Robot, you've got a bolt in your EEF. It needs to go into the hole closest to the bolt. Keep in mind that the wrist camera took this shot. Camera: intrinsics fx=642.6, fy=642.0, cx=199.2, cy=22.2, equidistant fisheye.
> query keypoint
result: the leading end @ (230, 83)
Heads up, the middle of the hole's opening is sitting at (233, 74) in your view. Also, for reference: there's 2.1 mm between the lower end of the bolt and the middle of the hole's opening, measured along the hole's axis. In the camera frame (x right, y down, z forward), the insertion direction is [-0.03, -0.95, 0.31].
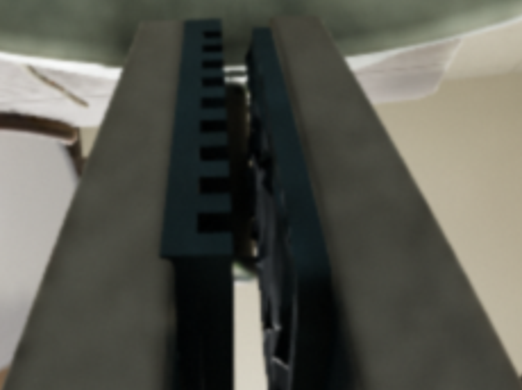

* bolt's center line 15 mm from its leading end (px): (234, 194)
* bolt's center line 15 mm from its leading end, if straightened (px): (236, 197)
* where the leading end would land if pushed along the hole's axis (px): (230, 68)
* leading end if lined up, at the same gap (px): (234, 88)
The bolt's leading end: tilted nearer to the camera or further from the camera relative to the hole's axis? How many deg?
12° further
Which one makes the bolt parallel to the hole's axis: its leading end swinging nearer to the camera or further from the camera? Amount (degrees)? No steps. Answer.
12° nearer
